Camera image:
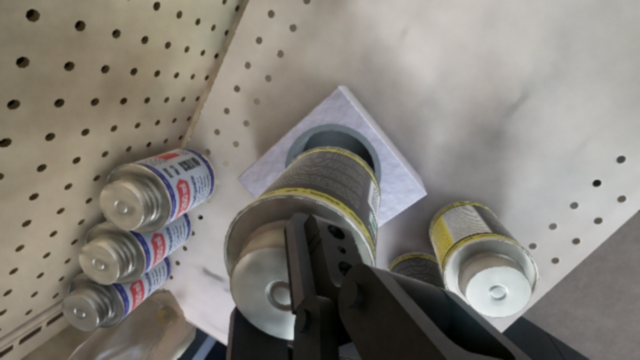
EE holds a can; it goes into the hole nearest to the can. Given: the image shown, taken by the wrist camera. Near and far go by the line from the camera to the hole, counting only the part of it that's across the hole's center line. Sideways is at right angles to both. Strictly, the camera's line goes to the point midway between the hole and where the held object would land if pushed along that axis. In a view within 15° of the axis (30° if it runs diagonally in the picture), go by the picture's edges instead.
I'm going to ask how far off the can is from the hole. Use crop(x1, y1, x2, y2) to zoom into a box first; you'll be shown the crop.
crop(200, 30, 500, 330)
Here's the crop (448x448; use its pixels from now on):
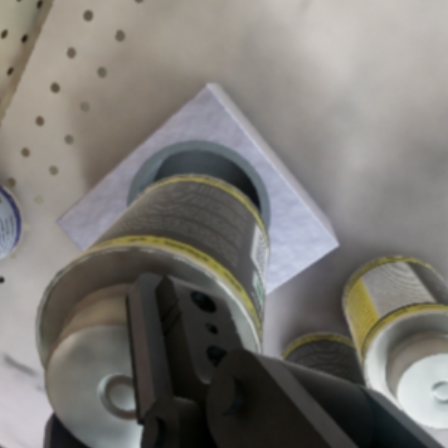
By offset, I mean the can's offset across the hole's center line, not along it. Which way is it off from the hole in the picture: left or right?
Right
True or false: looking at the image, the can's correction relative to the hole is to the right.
False
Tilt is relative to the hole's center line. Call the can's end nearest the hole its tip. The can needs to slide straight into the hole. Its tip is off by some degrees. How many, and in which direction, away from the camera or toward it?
3 degrees, toward the camera.
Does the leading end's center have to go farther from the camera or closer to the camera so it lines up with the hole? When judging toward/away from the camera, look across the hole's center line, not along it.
farther
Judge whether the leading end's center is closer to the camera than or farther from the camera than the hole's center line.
closer
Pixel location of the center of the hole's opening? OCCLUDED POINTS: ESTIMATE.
(196, 213)
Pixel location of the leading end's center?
(193, 246)
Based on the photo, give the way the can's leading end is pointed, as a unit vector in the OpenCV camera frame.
[0.21, -0.33, 0.92]
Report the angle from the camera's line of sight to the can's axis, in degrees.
25
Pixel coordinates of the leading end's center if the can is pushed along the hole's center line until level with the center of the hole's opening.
(211, 211)
